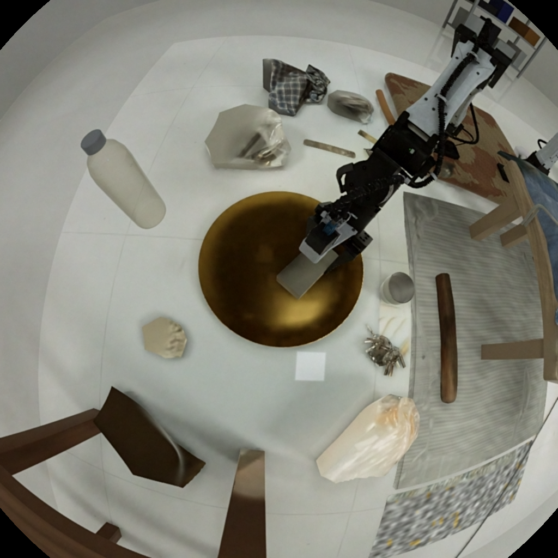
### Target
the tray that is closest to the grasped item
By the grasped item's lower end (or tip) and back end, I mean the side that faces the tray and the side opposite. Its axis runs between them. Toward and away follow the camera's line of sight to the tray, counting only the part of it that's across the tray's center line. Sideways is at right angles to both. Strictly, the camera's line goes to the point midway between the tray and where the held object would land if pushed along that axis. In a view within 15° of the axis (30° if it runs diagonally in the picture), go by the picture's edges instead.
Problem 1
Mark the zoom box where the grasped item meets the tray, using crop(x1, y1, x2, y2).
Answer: crop(250, 230, 350, 330)
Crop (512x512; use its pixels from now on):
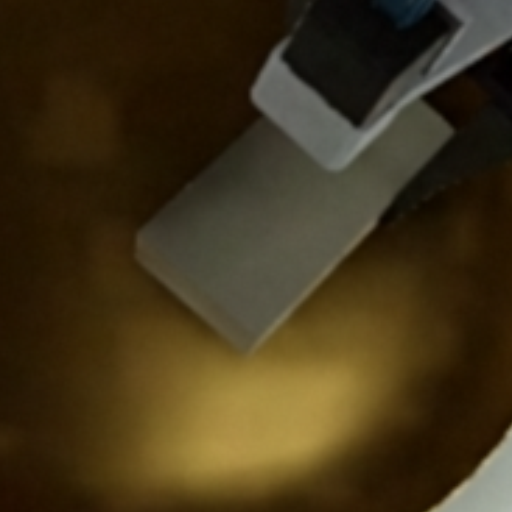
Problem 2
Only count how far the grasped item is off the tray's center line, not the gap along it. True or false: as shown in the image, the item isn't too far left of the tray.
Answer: True
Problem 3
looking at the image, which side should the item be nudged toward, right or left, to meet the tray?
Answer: left
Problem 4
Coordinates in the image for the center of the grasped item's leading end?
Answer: (291, 208)
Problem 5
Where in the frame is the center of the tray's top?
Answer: (252, 188)
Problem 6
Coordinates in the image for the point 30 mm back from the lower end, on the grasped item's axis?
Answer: (305, 182)
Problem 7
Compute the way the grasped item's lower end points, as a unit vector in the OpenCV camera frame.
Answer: [-0.04, 0.27, 0.96]
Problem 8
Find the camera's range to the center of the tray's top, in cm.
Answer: 46.3 cm
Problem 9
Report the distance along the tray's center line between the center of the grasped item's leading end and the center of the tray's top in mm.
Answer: Can't tell exactly at this size: about 0 to 44 mm. A closer look would help.
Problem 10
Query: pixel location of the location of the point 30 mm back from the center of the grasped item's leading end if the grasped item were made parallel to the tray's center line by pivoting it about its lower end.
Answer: (304, 184)
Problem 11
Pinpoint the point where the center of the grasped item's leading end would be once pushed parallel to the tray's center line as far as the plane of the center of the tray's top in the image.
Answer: (291, 210)
